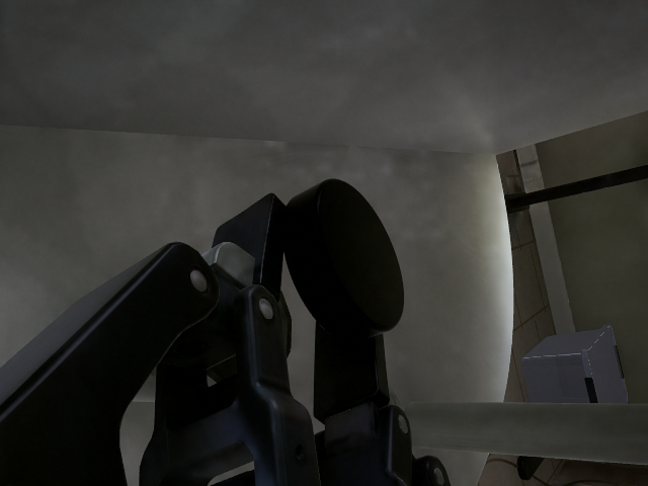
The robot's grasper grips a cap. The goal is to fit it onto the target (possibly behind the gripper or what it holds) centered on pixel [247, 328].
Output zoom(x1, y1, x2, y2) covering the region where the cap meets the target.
zoom(130, 80, 520, 470)
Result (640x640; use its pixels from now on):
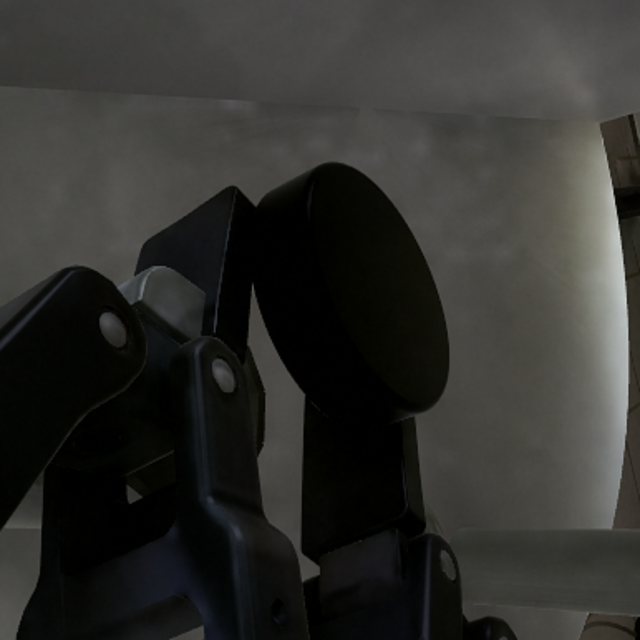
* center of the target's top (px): [192, 408]
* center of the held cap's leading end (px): [329, 306]
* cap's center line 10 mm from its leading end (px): [377, 285]
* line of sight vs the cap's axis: 62.5°
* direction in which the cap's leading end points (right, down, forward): [-0.81, 0.37, 0.46]
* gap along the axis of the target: 27.8 mm
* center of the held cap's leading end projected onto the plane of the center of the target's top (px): [221, 327]
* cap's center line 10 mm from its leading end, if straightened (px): [374, 297]
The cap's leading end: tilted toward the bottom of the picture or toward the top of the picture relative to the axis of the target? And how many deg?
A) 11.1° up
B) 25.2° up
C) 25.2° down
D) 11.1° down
D
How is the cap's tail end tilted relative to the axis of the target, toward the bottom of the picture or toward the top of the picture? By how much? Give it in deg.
up, 11.1°
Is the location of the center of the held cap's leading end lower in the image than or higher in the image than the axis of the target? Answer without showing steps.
higher
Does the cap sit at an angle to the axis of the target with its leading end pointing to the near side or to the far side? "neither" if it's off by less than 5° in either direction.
near side
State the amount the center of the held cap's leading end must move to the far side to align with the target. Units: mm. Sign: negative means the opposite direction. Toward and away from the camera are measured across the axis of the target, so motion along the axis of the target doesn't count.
-10.4
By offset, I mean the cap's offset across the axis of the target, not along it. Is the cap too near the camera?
No
